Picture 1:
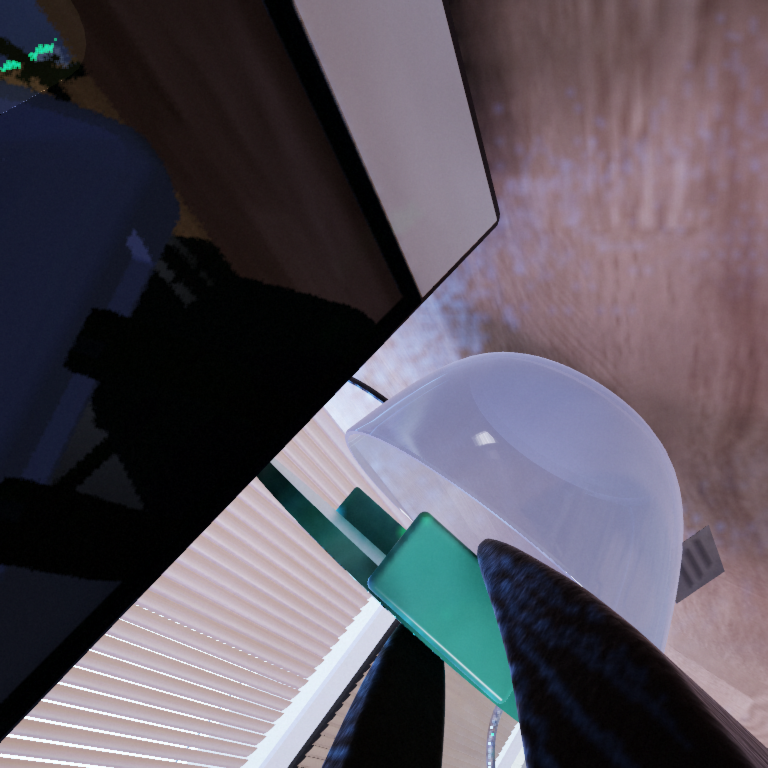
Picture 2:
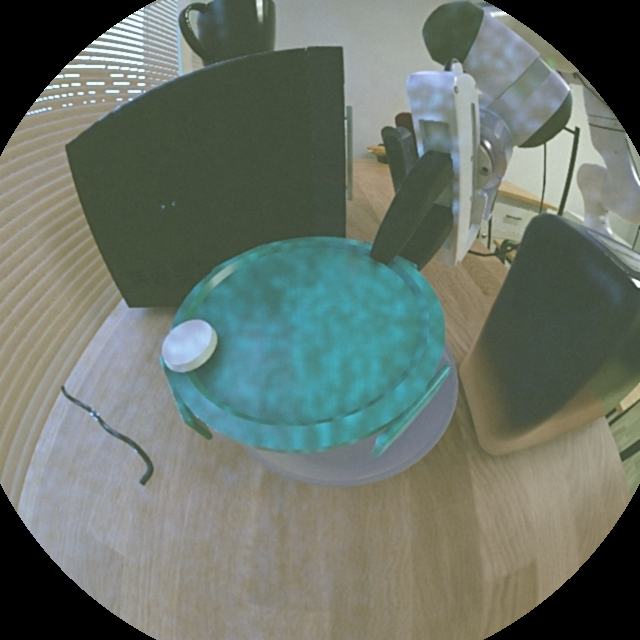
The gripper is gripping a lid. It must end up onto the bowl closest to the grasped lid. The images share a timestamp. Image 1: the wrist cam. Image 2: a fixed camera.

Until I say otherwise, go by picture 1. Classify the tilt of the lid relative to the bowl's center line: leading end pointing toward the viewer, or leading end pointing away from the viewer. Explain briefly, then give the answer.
If it were straight, the lid would be seen about 83° from end-on
It's seen about 86° from end-on
Its tail end leans 86 - 83 = 3° away from the viewer, so its leading end points toward the viewer
Answer: Toward
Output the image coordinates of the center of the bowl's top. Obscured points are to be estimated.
(470, 547)
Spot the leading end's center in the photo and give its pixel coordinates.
(416, 527)
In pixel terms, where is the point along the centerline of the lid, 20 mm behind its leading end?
(385, 567)
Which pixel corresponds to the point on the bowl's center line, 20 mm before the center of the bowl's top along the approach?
(440, 588)
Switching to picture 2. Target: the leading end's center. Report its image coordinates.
(304, 333)
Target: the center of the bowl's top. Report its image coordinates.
(338, 357)
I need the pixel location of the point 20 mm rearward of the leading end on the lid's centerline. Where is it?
(300, 308)
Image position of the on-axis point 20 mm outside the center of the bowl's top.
(338, 332)
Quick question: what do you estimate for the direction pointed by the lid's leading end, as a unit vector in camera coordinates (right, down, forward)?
[0.07, 0.70, 0.71]
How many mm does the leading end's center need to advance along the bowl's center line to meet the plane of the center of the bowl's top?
8.1 mm
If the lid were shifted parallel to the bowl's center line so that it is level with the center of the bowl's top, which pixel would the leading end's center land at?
(305, 343)
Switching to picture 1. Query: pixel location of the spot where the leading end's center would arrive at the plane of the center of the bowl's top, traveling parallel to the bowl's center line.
(428, 512)
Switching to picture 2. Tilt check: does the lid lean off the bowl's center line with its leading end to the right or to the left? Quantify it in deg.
2° right
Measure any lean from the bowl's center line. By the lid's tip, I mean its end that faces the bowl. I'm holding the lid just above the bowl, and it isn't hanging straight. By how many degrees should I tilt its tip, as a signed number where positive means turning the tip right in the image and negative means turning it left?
-2°
